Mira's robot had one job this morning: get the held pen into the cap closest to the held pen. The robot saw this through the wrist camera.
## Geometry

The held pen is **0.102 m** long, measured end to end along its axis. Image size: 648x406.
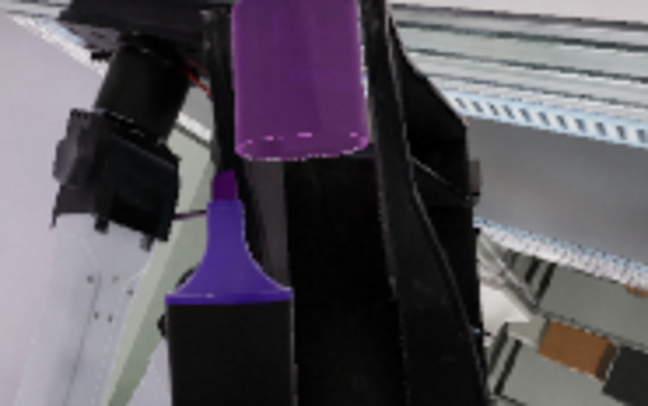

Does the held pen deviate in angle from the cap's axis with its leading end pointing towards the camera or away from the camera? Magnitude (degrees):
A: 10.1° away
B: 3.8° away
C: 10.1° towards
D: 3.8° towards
C
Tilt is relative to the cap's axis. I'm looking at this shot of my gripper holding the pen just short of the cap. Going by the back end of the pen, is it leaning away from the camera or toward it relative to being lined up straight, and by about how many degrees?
Away from the camera, 10.1°
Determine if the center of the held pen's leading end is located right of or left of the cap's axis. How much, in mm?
16.6 mm left
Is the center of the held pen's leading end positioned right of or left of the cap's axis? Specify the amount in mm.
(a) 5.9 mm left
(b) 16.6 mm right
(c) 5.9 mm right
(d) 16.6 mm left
d
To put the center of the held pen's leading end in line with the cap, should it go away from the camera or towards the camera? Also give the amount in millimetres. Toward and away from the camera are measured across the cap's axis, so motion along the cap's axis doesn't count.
Can't tell exactly from this view: probably between 12.0 mm towards and 1.0 mm towards. A closer look or another angle would help.
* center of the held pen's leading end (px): [223, 169]
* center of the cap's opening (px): [301, 147]
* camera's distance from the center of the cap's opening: 14.0 cm
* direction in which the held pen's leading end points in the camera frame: [-0.04, -1.00, -0.08]
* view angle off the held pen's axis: 84.4°
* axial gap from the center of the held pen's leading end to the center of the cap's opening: 2.3 mm
